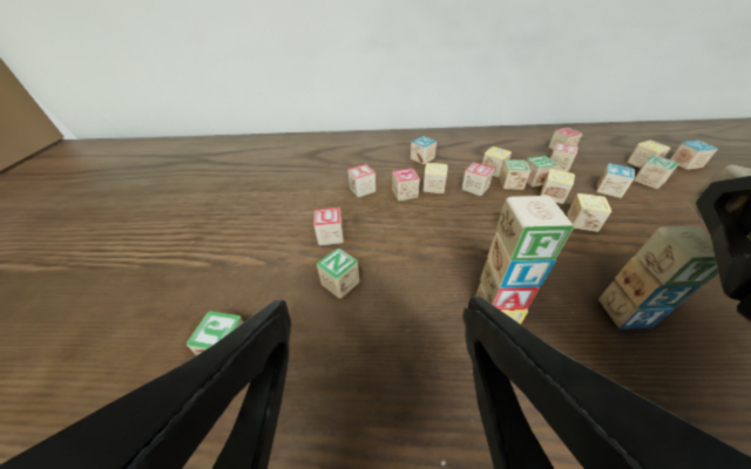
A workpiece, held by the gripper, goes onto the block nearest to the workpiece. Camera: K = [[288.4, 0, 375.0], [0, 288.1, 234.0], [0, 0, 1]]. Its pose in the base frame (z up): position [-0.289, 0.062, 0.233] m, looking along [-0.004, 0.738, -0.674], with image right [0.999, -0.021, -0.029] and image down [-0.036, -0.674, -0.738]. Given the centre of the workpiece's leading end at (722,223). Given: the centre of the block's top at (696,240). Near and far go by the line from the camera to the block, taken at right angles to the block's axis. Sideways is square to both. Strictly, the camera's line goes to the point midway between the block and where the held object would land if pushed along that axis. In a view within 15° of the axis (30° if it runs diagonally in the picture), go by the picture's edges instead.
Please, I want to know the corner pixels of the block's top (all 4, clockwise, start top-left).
(658,226), (699,225), (739,256), (693,257)
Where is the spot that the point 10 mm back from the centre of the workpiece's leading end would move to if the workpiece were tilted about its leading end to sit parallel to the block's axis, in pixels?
(735,210)
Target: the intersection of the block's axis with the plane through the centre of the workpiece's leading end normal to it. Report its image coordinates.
(719,218)
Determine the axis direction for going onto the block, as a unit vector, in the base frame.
[0.00, 0.00, -1.00]
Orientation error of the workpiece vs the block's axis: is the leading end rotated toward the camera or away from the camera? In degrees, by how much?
4° toward
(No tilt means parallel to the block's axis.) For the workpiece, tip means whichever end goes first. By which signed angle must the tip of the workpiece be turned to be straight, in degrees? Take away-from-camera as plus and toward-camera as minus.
+4°
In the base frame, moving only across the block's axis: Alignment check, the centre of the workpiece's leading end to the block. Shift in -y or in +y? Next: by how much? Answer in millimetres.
5.0 mm +y
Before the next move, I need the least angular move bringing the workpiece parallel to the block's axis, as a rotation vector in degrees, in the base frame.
[-2, -7, 0]
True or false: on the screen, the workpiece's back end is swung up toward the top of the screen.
False
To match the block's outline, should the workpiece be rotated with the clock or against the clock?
against
